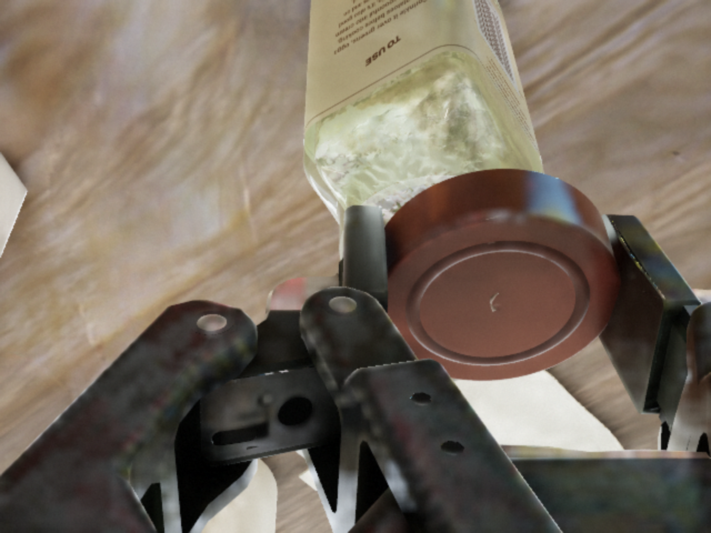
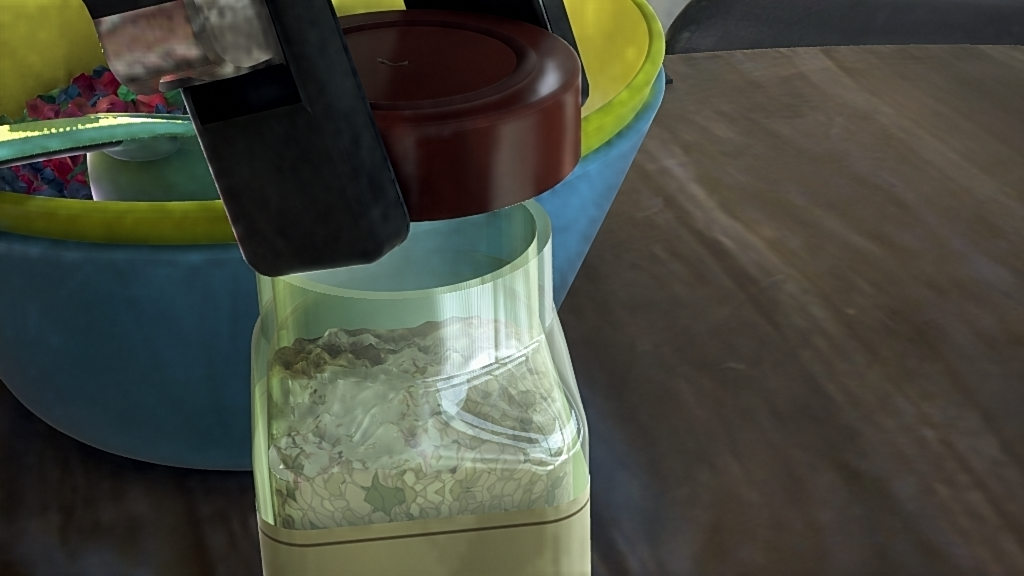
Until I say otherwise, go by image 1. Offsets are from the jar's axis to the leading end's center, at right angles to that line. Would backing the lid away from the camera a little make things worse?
No
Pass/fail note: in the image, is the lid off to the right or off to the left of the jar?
Off to the right
